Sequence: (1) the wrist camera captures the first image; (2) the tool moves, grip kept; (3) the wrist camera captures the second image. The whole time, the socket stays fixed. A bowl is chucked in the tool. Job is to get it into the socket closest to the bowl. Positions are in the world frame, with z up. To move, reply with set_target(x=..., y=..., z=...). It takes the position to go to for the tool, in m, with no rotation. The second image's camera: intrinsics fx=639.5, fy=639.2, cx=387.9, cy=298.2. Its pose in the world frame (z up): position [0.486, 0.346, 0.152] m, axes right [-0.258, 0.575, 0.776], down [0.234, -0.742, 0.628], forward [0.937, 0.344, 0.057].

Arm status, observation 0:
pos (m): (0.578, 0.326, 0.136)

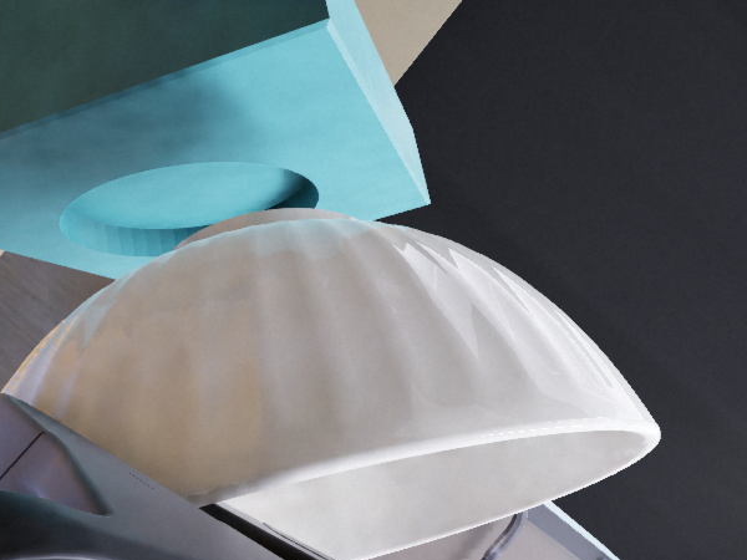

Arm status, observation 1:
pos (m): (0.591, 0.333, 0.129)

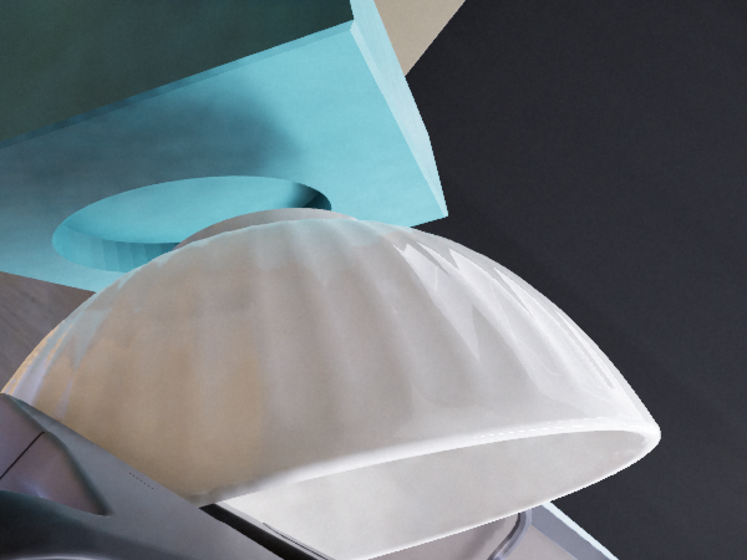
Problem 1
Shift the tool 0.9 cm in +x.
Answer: set_target(x=0.600, y=0.333, z=0.129)

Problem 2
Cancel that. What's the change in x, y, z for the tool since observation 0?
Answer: (0.013, 0.007, -0.007)

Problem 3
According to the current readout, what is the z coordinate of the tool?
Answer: 0.129
